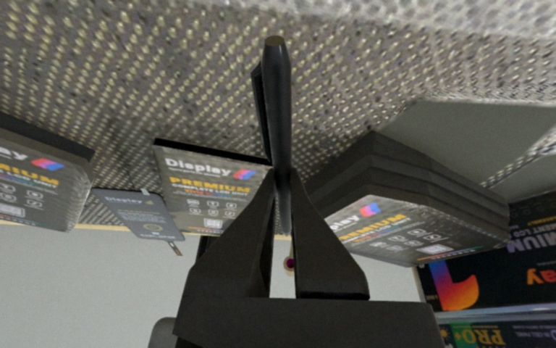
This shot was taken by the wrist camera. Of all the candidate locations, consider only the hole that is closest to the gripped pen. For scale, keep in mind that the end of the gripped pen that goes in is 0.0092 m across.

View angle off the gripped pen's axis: 19 degrees
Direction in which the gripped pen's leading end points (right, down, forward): [0.05, 0.54, 0.84]
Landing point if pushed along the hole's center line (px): (289, 261)

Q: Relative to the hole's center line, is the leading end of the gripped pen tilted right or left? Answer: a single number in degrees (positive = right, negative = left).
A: -1
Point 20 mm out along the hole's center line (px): (290, 258)
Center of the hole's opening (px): (291, 263)

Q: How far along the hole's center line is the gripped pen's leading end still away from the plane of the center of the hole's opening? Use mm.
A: Hard to tell when looking along the axis: roughly 77 to 109 mm. A side view would settle it.
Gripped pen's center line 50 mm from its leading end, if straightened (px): (284, 212)

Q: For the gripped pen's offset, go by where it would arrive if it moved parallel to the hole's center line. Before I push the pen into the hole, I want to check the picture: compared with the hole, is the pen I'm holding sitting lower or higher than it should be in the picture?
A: higher

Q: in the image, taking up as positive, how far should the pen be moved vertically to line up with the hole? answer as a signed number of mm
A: -2 mm
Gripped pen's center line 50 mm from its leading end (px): (285, 213)
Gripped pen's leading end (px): (286, 235)
